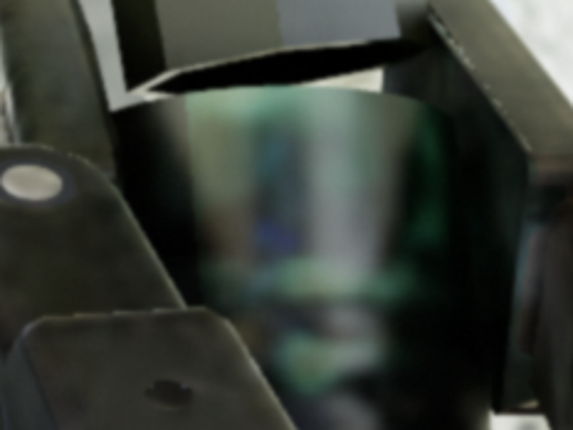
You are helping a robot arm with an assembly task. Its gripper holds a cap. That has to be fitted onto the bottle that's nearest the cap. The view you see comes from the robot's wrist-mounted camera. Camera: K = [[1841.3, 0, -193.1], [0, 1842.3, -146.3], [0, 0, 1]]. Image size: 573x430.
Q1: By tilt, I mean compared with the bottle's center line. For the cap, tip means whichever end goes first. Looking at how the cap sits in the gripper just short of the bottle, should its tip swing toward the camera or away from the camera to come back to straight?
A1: Its tip should swing 9.7° toward the camera.
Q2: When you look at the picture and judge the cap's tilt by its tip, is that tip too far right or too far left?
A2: The tip is too far right.
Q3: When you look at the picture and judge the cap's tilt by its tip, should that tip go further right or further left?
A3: The tip should go further left.
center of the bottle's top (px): [278, 71]
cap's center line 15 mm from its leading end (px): [275, 327]
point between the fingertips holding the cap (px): [220, 71]
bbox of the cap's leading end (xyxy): [70, 85, 455, 186]
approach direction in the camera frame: [-0.12, -0.95, 0.28]
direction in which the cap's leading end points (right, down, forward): [0.02, -0.91, 0.41]
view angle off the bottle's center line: 82.5 deg
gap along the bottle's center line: 5.7 mm
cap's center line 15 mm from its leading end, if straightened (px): [294, 328]
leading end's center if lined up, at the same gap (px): [291, 138]
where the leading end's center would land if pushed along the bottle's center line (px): [246, 72]
